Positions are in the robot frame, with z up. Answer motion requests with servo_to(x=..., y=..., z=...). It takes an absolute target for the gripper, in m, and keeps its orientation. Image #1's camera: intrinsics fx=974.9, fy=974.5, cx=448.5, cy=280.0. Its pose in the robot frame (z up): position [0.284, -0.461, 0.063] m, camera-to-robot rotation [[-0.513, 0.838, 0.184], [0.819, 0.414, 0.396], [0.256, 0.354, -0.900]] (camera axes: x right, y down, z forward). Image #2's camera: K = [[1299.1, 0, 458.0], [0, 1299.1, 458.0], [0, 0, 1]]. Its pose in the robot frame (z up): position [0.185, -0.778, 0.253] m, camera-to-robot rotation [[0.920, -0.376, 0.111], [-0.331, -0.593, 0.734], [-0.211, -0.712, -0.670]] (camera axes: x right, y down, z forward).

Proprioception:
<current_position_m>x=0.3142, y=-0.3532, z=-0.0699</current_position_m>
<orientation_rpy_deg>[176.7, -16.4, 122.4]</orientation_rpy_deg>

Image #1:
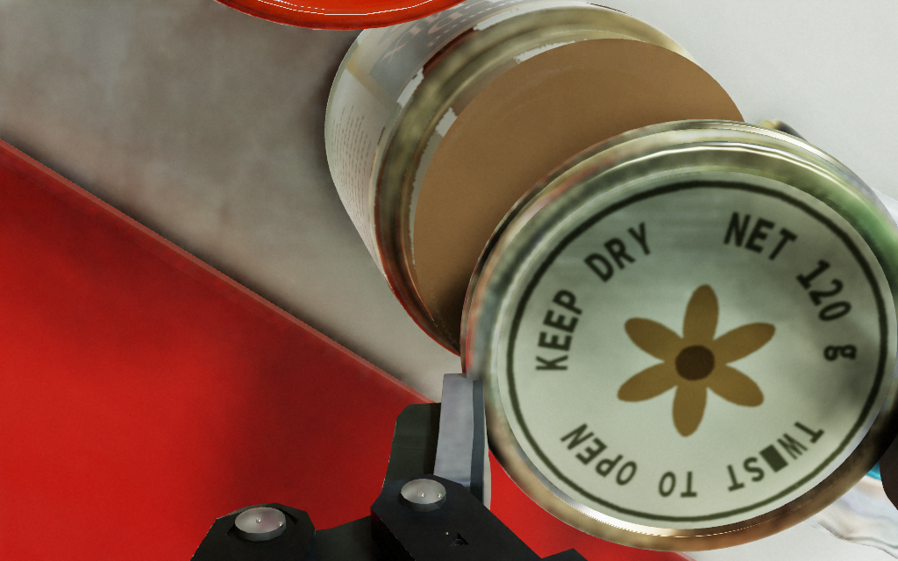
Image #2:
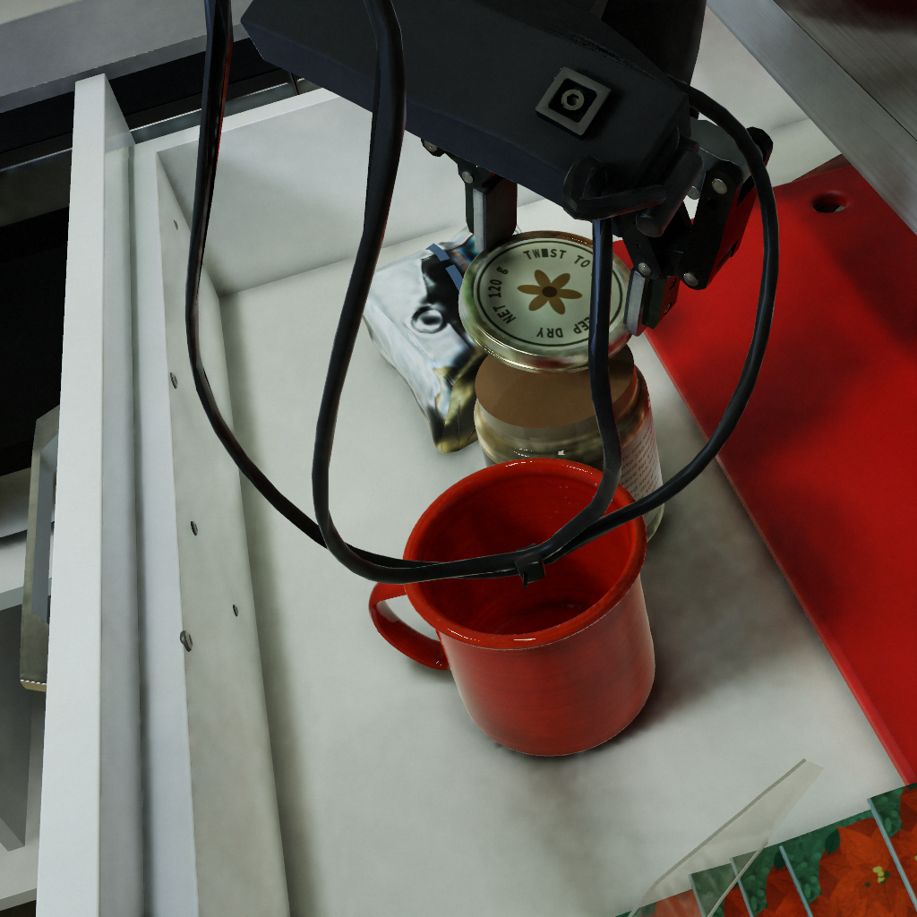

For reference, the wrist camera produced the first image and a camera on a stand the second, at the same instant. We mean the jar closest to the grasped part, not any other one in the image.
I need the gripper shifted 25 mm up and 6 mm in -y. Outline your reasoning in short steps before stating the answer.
Now at x=0.3142, y=-0.3532, z=-0.0699
Move by x=0.0000, y=-0.0060, z=0.0250
x: 0.3142 + 0.0000 = 0.3142
y: -0.3532 - 0.0060 = -0.3592
z: -0.0699 + 0.0250 = -0.0449
=> servo_to(x=0.3142, y=-0.3592, z=-0.0449)

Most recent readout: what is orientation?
[176.7, -16.4, 122.4]
